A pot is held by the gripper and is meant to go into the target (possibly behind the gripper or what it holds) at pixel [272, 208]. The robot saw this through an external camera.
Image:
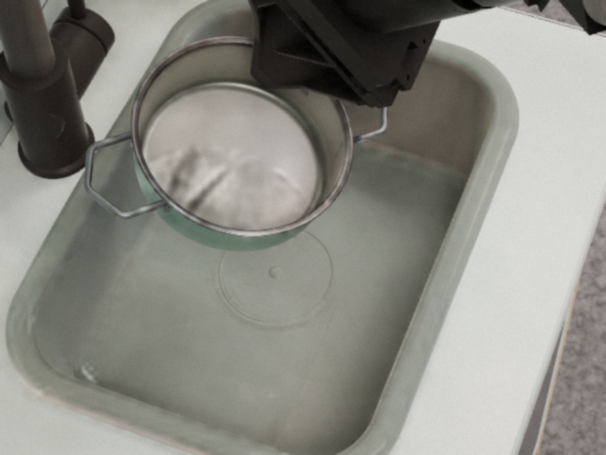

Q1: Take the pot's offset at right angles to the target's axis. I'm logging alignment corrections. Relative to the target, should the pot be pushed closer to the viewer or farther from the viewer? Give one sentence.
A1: It should be pushed closer to the viewer.

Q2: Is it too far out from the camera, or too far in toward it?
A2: Too far out from the camera, 10 mm.

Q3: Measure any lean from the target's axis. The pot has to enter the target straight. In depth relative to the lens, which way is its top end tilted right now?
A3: Toward the lens

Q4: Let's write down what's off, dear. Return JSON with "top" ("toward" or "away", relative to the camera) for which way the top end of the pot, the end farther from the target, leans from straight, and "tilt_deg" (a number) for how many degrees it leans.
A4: {"top": "toward", "tilt_deg": 8}

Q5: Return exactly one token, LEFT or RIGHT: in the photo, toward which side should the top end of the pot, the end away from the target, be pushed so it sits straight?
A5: LEFT

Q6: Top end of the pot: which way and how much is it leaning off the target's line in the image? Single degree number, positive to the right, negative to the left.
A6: 14°

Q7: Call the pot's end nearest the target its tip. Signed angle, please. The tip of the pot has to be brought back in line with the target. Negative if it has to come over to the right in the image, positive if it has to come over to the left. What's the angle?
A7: -14°

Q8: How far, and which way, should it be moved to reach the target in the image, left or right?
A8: 16 mm right

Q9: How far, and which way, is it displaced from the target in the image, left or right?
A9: 16 mm left

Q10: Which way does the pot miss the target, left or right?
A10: left
